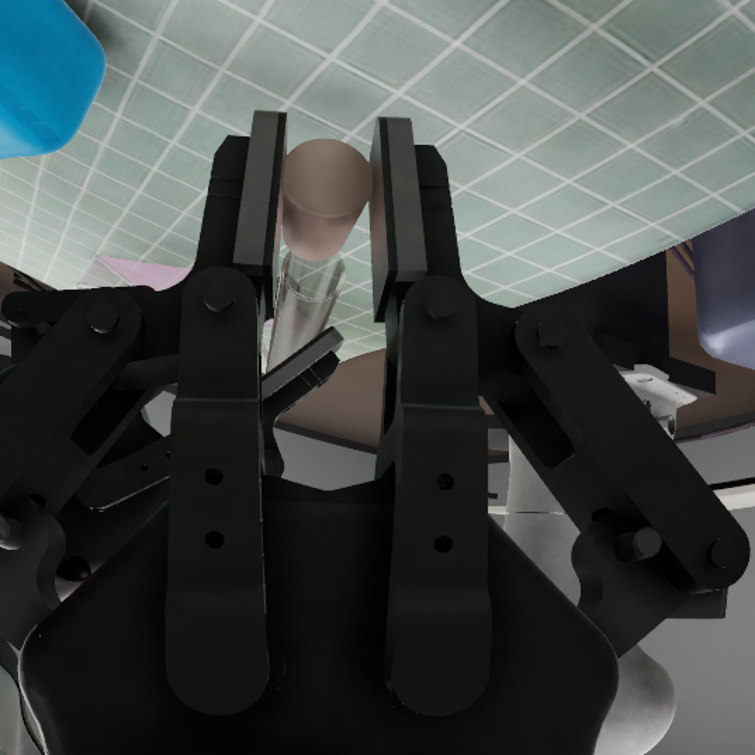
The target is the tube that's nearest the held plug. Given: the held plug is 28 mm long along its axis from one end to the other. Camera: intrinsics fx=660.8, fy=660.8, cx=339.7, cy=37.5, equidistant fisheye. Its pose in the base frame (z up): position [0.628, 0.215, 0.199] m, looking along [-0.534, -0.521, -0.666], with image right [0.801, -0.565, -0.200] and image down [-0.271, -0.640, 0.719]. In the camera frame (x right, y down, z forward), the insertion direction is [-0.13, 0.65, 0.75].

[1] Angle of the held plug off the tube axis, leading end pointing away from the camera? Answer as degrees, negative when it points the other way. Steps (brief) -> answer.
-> Leading end at (313, 233)
20 mm back along its center line: (323, 193)
If it were straight, that would be at (322, 196)
The difference has a component of 3.0 px away from the camera
At about 4.05 px/mm, that's 3.0 / 4.05 = 0.7 mm
Its back end leans asin(0.7 / 20) = 2° that way, so its leading end points towards the camera
So: -2
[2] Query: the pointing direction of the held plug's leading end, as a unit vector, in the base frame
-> [-0.68, -0.73, 0.03]
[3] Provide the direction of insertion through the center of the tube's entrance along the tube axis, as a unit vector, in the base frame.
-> [-0.68, -0.73, -0.01]
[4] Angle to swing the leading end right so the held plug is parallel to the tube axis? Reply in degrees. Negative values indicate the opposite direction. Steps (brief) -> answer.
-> Leading end at (313, 233)
20 mm back along its center line: (323, 193)
If it were straight, that would be at (322, 196)
The difference has a component of 0.1 px left
At about 4.62 px/mm, that's 0.1 / 4.62 = 0.0 mm
Its back end leans asin(0.0 / 20) = 0° that way
So: 0
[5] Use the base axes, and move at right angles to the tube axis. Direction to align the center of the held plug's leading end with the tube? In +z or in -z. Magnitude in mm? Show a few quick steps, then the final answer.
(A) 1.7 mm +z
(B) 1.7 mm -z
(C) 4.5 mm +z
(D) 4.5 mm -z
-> Move right ≈ 2.5 mm, along [0.73, -0.68, 0.01]
Move away from the camera ≈ 4.5 mm, along [0.01, 0.00, -1.00]
z: 2.5 × 0.01 + 4.5 × -1.0 = -4.5 mm
So: D
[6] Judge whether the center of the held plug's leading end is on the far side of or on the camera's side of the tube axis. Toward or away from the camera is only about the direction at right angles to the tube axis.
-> Camera's side
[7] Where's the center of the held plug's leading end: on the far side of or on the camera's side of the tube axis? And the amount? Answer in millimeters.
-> Camera's side, 4.5 mm
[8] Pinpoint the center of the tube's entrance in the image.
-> (313, 270)
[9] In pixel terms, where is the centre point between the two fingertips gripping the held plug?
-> (329, 166)
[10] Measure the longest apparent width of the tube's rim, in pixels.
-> 58 px
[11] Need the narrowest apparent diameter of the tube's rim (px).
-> 52 px
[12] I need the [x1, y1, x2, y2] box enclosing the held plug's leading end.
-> [281, 205, 345, 262]
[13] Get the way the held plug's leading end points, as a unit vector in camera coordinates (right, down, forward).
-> [-0.14, 0.68, 0.72]
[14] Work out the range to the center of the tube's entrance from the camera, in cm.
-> 19.7 cm
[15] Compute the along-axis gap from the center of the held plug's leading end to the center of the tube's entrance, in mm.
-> 35.8 mm
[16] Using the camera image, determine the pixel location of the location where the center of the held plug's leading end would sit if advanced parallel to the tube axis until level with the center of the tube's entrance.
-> (301, 282)
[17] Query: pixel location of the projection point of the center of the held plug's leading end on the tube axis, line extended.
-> (327, 219)
